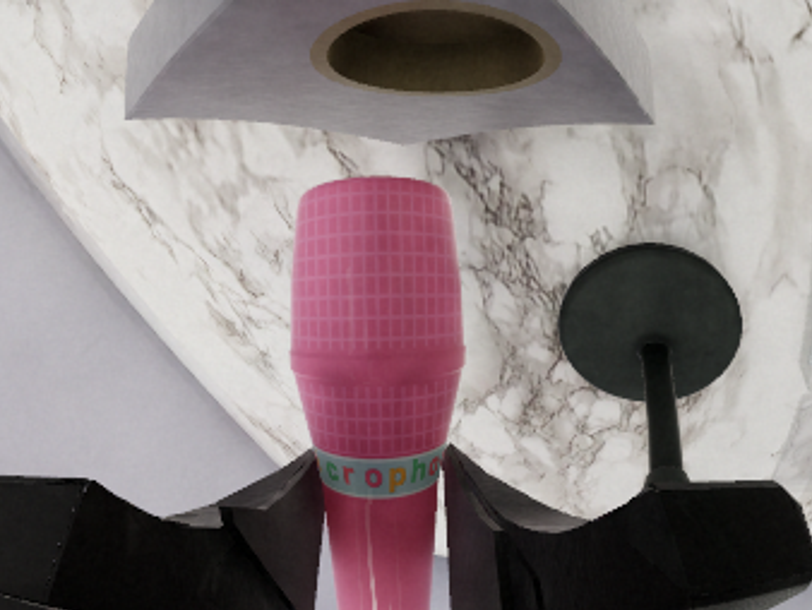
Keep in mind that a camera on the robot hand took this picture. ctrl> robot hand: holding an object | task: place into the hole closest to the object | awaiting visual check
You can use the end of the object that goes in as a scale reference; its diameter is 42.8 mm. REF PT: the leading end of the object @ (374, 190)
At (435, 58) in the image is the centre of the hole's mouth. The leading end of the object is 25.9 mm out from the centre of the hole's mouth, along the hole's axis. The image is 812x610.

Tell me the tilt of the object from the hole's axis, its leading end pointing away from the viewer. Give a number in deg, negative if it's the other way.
4
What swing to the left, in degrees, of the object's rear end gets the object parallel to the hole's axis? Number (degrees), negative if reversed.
0
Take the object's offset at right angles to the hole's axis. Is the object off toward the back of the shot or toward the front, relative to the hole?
Toward the back
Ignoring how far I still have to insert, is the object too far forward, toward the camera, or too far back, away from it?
It's too far back.
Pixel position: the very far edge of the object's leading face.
(378, 203)
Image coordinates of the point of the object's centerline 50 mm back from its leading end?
(377, 371)
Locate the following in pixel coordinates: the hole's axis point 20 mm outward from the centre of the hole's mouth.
(438, 143)
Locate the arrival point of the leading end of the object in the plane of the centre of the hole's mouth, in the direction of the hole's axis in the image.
(372, 102)
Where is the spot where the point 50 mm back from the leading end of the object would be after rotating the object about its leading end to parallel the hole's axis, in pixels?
(378, 368)
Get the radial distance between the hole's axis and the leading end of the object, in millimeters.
33 mm
